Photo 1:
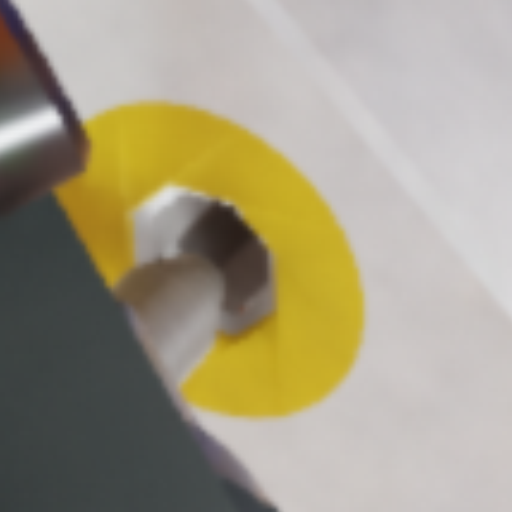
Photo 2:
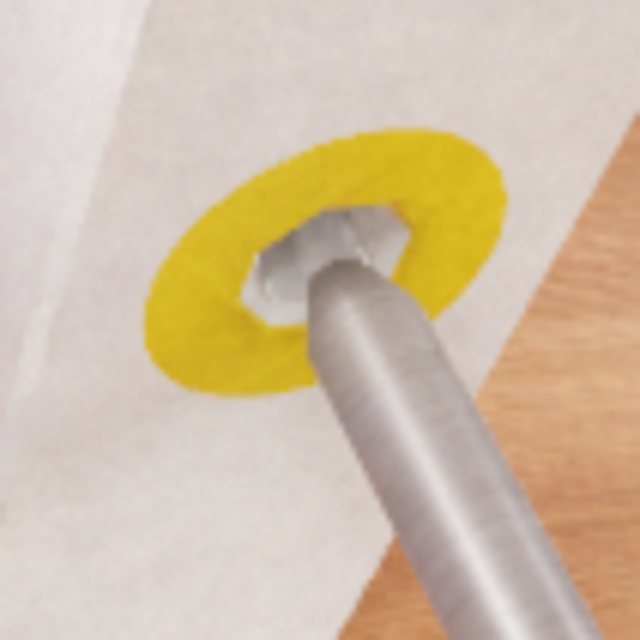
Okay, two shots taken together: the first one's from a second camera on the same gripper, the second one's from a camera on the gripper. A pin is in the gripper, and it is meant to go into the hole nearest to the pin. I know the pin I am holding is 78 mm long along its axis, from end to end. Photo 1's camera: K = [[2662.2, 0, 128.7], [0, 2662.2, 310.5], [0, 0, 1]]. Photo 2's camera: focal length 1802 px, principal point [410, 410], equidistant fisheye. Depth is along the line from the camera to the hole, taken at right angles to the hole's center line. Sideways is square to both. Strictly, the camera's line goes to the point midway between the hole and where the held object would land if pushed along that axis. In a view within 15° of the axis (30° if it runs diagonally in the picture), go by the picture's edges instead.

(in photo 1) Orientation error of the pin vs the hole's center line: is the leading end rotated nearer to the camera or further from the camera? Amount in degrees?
Further, 2°
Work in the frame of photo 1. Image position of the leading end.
[199, 276]
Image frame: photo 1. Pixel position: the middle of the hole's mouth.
[201, 263]
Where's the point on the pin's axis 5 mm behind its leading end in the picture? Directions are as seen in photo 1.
[165, 313]
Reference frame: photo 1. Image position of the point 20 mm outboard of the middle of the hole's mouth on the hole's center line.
[48, 419]
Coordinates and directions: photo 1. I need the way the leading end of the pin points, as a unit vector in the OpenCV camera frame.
[0.49, -0.52, 0.70]
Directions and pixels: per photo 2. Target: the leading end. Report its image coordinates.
[335, 276]
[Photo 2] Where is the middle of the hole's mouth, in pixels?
[327, 270]
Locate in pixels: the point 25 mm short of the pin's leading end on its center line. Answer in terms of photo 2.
[499, 590]
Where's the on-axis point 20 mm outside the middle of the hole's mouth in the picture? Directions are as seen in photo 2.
[462, 514]
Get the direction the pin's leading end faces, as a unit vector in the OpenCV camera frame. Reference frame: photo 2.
[-0.40, -0.77, 0.50]
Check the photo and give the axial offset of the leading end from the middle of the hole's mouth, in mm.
1 mm
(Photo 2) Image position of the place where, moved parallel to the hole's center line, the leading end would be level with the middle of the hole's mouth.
[328, 264]
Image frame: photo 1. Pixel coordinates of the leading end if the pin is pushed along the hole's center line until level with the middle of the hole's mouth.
[207, 269]
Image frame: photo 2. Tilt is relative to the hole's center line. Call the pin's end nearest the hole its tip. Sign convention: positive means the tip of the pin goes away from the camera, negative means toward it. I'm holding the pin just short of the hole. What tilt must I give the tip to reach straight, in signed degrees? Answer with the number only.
-2
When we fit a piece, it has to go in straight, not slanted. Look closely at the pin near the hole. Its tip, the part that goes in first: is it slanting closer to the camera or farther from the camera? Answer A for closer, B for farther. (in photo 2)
B
